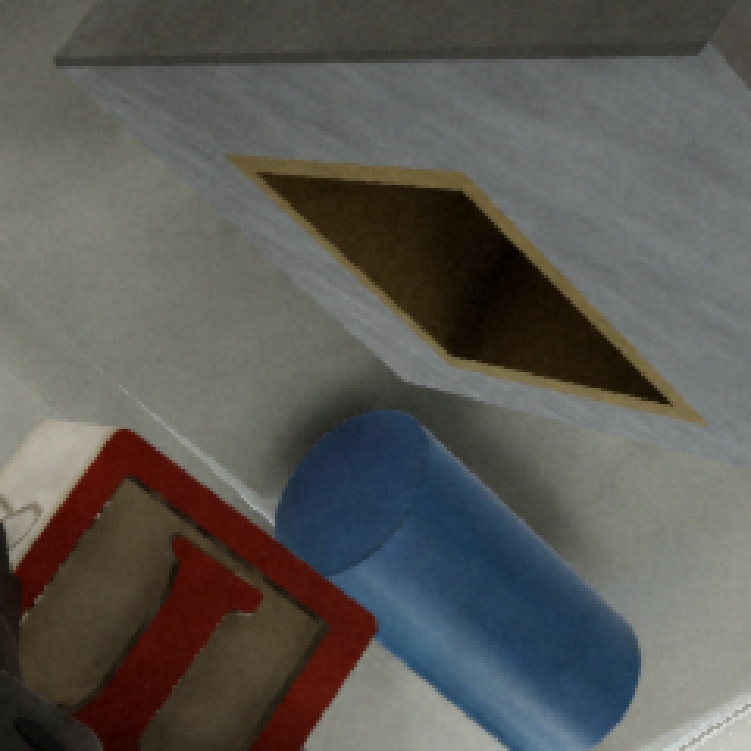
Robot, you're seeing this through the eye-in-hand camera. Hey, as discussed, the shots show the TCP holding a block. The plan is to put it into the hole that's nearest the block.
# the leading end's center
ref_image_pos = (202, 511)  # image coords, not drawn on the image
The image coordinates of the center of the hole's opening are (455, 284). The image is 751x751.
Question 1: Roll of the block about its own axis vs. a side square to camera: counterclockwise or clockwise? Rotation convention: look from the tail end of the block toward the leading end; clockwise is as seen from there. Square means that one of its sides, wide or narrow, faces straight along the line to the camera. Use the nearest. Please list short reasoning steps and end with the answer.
Across its leading end, its midline runs from (78, 417) to (320, 601)
Square to the camera, that would run from (73, 420) to (331, 602)
So it's rolled about 17° clockwise
=> Clockwise
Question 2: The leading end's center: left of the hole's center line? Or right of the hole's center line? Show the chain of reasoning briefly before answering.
Leading end at (202, 511), hole at (455, 284)
Gap along the axis ≈ 29.7 mm
Pushed straight in, it lands at (371, 256)
Its miss has a component of 85.6 px left
Scale that way ≈ 10.57 px/mm
Offset = 85.6 / 10.57 = 8.1 mm
=> Left
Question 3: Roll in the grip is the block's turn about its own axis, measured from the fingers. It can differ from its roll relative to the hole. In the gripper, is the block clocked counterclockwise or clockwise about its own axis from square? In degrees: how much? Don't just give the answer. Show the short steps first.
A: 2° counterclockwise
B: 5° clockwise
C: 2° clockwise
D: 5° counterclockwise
Across its leading end, its midline runs from (78, 417) to (320, 601)
Square in the fingers, that would run from (76, 417) to (324, 602)
So it's rolled about 5° clockwise
=> B
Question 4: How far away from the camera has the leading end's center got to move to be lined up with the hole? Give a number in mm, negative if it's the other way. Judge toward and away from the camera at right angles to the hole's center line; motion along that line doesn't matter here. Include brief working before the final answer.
Leading end at (202, 511), hole at (455, 284)
Gap along the axis ≈ 29.7 mm
Pushed straight in, it lands at (371, 256)
Its miss has a component of 22.3 px away from the camera
Scale that way ≈ 3.07 px/mm
Offset = 22.3 / 3.07 = 7.3 mm
=> -7.3
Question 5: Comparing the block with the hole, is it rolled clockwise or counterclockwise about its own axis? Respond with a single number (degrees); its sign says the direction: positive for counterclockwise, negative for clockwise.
15
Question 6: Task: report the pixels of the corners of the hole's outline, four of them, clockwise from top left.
(254, 171), (461, 190), (673, 406), (451, 356)
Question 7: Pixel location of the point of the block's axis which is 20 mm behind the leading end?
(74, 693)
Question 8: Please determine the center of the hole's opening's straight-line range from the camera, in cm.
15.8 cm
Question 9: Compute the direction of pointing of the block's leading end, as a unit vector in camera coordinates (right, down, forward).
[0.56, -0.79, 0.24]
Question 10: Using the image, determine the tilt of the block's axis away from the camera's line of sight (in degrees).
83°
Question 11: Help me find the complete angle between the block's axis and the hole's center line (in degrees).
1°
